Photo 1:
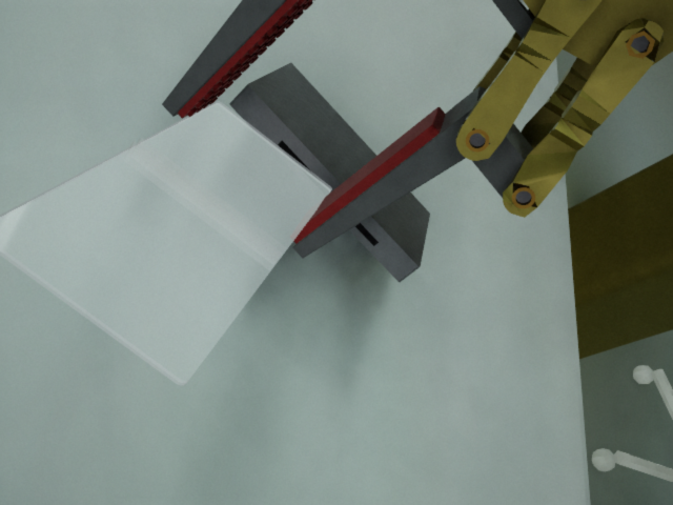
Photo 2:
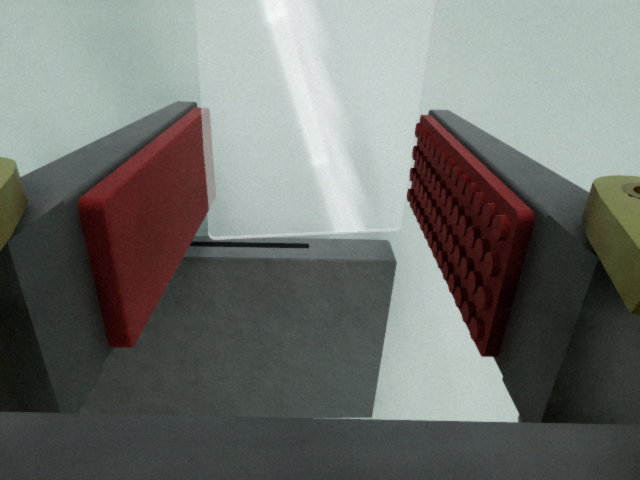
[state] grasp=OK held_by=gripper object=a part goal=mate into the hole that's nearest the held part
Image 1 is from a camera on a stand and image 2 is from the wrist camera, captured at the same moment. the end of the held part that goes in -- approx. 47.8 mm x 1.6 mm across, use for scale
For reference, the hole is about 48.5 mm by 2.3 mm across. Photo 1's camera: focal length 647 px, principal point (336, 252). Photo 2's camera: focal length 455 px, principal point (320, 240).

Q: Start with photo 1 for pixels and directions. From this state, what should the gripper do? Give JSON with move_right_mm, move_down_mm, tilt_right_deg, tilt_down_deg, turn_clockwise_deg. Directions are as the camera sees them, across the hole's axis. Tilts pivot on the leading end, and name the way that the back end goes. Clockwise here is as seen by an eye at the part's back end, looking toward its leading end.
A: {"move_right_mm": 17.7, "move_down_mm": 16.7, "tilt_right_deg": 3, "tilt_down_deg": -2, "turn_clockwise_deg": 10}
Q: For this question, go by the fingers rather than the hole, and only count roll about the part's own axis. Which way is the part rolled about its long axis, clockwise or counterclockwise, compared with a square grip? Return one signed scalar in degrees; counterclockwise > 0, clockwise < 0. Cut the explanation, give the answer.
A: 13
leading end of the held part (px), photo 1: (275, 146)
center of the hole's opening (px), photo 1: (328, 194)
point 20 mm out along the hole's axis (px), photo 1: (315, 213)
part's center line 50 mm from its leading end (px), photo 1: (214, 197)
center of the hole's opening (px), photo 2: (208, 244)
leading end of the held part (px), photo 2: (309, 233)
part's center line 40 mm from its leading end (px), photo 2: (318, 58)
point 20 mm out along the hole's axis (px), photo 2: (202, 166)
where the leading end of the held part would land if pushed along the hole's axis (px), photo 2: (308, 243)
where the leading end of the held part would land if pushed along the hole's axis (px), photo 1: (277, 144)
